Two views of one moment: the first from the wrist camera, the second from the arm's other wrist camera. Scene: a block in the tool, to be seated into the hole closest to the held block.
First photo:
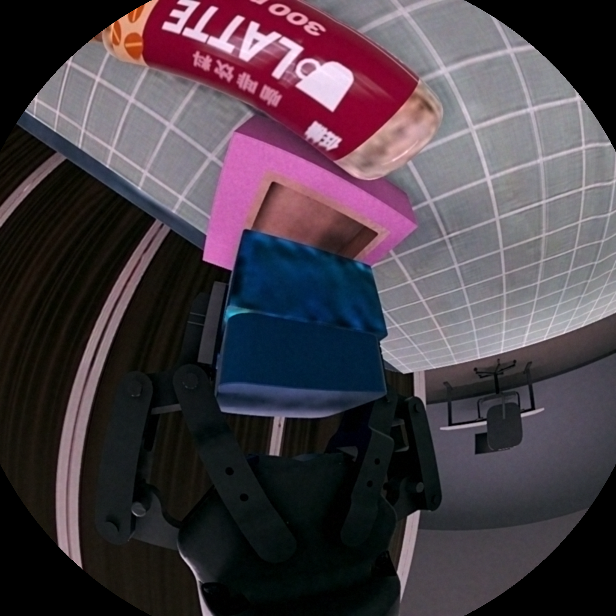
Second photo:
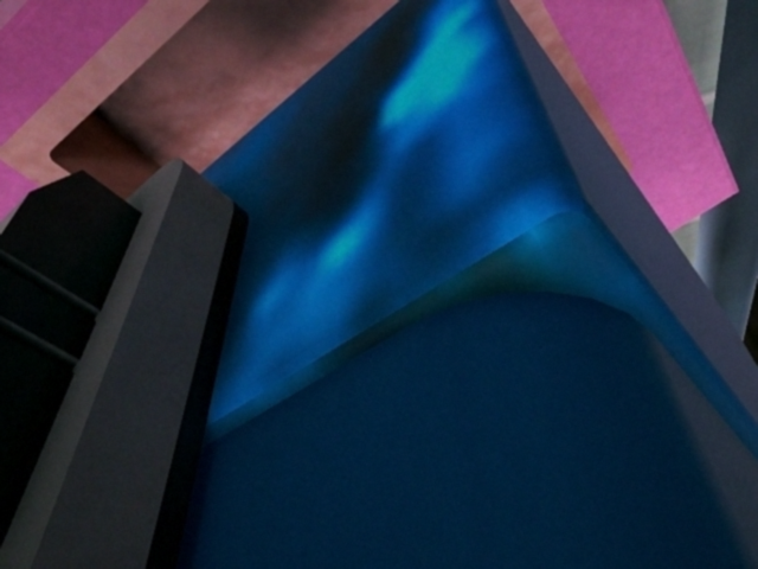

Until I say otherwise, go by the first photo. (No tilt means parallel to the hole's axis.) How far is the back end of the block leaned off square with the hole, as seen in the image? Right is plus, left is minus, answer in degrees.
8.1°

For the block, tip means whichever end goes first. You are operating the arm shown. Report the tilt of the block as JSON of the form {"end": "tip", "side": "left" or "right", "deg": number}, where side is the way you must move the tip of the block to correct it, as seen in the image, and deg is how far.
{"end": "tip", "side": "right", "deg": 8.1}

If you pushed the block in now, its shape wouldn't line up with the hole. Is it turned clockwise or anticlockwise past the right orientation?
It's turned anticlockwise past it.

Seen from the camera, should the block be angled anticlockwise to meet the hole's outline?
No

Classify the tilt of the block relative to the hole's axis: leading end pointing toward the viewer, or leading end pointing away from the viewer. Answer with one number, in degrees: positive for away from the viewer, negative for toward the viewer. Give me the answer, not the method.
+4.3

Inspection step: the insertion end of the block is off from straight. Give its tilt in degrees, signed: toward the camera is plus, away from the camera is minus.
-4.3°

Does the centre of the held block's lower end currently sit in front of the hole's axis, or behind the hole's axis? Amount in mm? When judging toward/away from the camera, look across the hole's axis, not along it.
Behind, 1 mm

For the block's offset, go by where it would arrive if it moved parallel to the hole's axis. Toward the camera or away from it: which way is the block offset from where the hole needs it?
Away

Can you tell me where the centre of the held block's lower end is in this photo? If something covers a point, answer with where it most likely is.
[289, 288]

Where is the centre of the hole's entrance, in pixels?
[302, 244]

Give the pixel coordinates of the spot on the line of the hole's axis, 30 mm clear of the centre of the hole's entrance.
[295, 282]

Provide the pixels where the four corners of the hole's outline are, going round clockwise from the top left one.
[272, 180], [379, 233], [323, 288], [240, 256]

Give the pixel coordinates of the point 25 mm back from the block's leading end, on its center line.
[289, 330]

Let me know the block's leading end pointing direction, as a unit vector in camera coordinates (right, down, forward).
[-0.04, -0.83, 0.56]

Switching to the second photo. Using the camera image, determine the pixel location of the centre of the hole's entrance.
[350, 163]

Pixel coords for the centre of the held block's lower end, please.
[408, 310]

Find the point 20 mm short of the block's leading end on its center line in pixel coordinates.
[418, 440]

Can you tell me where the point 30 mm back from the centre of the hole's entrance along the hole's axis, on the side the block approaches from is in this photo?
[382, 285]

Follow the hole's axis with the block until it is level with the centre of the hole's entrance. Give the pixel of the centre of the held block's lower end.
[366, 168]

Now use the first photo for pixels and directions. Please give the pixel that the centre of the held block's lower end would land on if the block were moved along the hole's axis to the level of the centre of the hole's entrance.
[298, 244]
